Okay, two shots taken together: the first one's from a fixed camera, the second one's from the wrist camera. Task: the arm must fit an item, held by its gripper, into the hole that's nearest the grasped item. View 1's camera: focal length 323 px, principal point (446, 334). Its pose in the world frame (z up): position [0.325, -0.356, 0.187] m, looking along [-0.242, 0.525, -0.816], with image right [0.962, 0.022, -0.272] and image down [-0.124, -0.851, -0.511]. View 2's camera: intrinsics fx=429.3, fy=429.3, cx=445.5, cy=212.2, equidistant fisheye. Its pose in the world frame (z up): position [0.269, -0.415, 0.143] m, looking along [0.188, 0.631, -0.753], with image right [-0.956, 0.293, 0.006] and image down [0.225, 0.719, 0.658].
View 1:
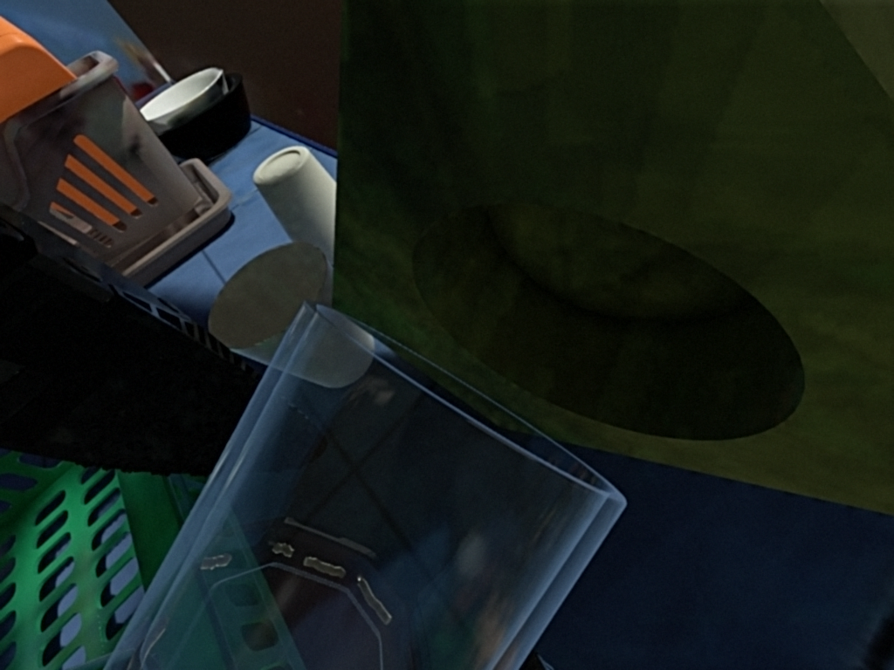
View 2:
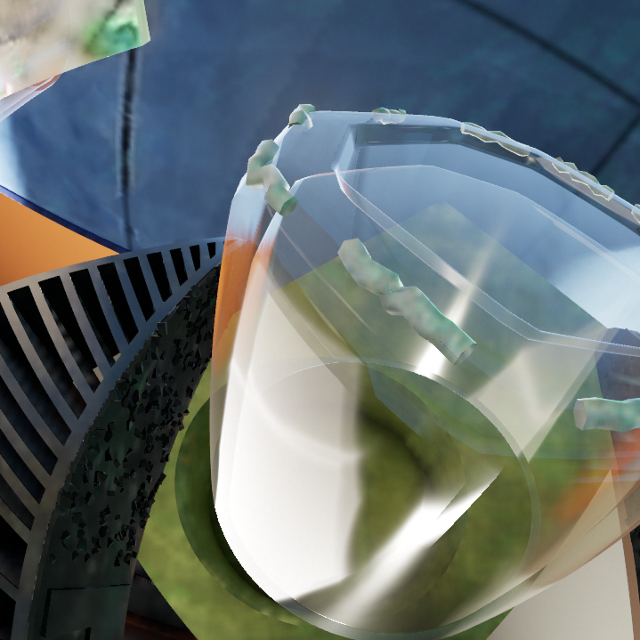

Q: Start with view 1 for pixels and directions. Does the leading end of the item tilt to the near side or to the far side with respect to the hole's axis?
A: Near side

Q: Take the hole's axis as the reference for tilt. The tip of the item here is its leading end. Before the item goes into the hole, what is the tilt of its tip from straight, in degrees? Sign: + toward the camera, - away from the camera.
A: +16°

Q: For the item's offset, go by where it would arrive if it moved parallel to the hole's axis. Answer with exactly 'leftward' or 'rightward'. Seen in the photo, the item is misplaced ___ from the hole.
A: leftward

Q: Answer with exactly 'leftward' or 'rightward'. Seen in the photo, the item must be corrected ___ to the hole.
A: rightward

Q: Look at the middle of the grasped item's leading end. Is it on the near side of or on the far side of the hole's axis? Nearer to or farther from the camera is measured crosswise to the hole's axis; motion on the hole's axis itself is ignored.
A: Far side

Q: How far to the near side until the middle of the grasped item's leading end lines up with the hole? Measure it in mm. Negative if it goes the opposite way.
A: +4

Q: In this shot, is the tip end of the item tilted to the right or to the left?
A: It's tilted to the right.
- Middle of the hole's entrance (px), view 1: (554, 347)
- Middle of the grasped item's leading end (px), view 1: (458, 387)
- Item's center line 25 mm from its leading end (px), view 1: (400, 484)
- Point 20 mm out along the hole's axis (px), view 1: (513, 426)
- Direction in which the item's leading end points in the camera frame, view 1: [0.52, -0.85, 0.06]
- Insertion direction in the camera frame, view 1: [0.52, -0.79, 0.32]
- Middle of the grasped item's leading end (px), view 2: (387, 479)
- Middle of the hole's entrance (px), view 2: (320, 484)
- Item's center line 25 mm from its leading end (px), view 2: (423, 419)
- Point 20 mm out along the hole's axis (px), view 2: (320, 466)
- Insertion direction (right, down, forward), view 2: [-0.25, 0.73, 0.64]
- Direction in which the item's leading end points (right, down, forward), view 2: [-0.34, 0.85, 0.41]
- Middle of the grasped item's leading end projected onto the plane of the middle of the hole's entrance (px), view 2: (378, 493)
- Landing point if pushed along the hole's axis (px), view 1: (496, 325)

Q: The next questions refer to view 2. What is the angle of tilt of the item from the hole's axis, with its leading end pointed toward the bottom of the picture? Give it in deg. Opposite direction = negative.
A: +14
